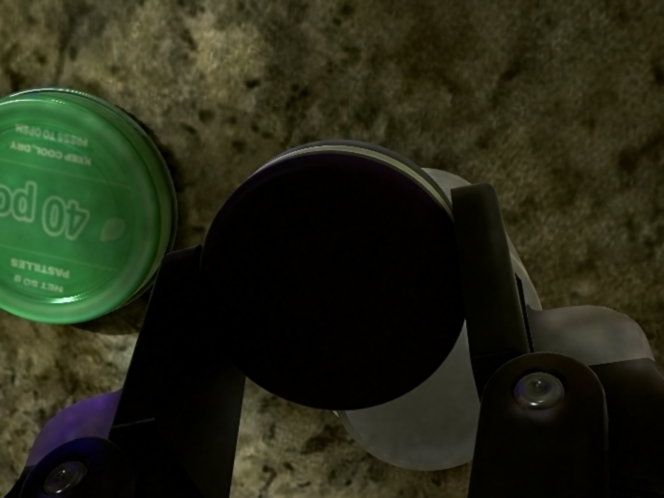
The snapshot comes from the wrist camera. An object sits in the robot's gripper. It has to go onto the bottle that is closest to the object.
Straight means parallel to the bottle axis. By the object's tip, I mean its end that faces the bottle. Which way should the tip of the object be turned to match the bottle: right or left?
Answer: Left
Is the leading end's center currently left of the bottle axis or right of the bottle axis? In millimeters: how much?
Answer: Left, 16.2 mm
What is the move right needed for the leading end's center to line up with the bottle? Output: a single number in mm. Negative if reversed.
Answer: 16.2
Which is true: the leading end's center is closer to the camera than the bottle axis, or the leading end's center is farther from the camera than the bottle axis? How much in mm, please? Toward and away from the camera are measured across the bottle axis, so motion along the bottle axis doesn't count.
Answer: Closer, 24.3 mm
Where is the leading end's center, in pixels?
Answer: (342, 262)
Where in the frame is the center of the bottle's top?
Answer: (424, 387)
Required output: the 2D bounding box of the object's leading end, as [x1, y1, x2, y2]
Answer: [221, 138, 466, 374]
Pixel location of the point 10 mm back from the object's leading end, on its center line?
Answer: (334, 282)
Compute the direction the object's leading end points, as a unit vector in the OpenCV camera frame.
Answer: [0.10, -0.31, 0.94]
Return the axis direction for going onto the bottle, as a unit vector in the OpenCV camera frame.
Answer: [0.07, -0.27, 0.96]
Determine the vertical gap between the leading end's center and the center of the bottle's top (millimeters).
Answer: 9.1 mm
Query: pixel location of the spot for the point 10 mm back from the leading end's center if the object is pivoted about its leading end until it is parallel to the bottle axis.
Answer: (336, 280)
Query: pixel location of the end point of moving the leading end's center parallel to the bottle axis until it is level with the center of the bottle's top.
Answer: (347, 248)
